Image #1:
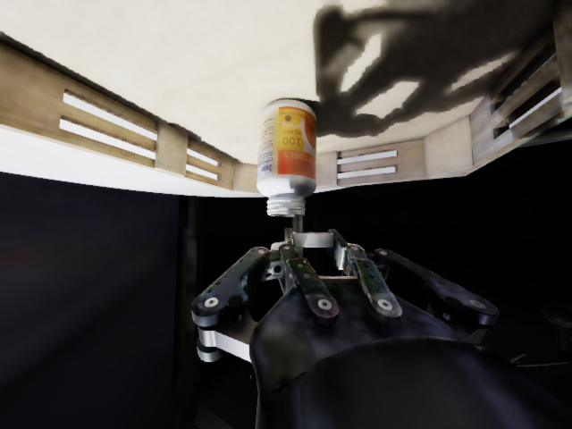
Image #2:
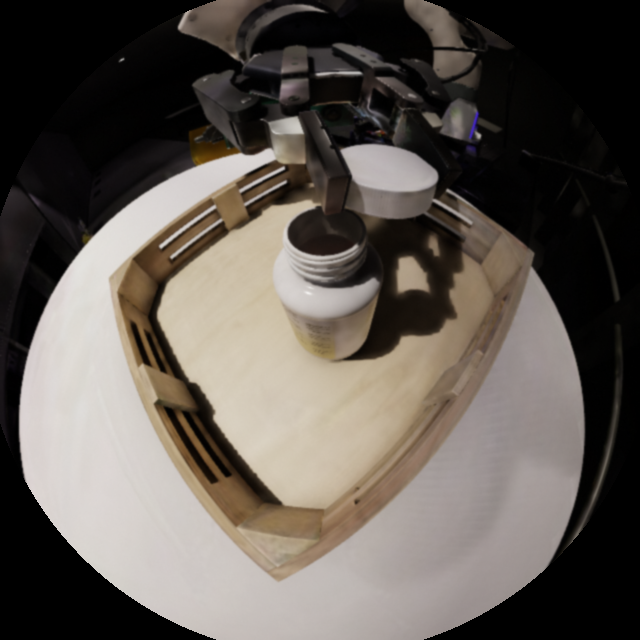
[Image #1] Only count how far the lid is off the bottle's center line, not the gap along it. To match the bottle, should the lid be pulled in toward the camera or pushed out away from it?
Pulled in

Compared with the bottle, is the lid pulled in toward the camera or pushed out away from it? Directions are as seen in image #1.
Pushed out

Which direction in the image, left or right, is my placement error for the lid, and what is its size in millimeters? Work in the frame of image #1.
Right, 23.8 mm

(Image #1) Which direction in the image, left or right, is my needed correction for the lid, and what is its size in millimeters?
Left, 23.8 mm

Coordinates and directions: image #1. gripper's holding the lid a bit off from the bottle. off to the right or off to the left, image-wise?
to the right
